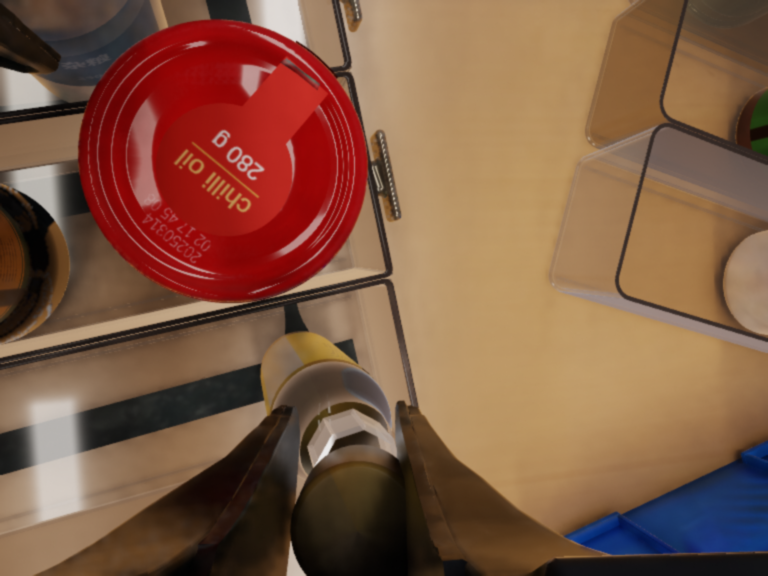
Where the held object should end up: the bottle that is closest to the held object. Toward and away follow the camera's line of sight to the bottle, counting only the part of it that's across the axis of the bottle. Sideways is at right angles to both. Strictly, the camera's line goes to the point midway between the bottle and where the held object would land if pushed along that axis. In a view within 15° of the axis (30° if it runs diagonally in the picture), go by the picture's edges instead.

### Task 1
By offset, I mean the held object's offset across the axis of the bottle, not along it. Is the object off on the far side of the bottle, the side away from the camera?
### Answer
Yes

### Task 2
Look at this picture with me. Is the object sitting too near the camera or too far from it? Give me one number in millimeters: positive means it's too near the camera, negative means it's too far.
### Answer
-5.8 mm

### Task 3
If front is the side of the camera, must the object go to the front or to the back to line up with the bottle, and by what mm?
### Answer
To the front, 5.8 mm.

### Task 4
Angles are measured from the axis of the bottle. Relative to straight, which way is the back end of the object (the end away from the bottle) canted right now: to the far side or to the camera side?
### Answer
Camera side

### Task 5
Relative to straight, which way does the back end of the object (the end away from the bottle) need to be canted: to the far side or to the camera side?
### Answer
Far side

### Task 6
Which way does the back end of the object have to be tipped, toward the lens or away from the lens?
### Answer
Away from the lens

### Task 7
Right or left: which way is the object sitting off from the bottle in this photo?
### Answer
left

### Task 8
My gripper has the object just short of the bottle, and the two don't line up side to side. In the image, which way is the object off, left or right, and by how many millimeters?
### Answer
Left, 3.9 mm

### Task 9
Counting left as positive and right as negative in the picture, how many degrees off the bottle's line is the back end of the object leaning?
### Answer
8.2°
